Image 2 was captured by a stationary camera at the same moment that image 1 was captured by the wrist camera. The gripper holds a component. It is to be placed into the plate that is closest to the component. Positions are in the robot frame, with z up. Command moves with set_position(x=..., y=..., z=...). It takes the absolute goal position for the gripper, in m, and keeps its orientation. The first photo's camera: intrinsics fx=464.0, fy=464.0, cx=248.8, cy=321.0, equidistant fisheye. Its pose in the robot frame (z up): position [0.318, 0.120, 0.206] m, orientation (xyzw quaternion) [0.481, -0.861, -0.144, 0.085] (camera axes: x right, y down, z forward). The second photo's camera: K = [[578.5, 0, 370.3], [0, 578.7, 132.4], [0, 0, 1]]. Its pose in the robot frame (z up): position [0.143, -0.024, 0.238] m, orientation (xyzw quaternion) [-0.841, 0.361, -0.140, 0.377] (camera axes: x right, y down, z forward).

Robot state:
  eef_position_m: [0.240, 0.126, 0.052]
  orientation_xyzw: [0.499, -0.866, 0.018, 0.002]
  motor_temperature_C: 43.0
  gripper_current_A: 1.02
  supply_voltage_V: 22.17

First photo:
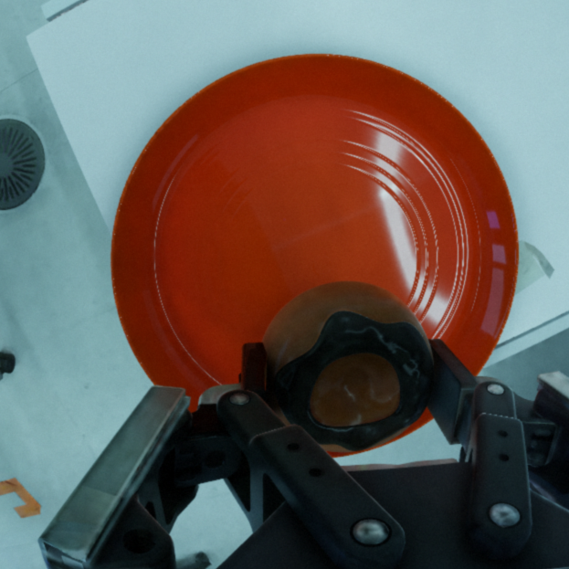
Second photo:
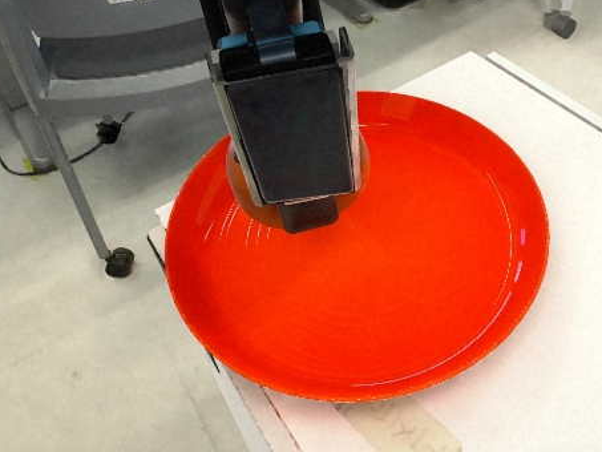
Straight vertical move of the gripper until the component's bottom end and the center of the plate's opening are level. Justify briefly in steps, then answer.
Now at [0.240, 0.126, 0.052]
Move by [0.000, 0.000, -0.032]
x: 0.240 + 0.000 = 0.240
y: 0.126 + 0.000 = 0.126
z: 0.052 - 0.032 = 0.020
Answer: set_position(x=0.240, y=0.126, z=0.020)

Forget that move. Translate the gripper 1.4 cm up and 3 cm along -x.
set_position(x=0.210, y=0.126, z=0.066)
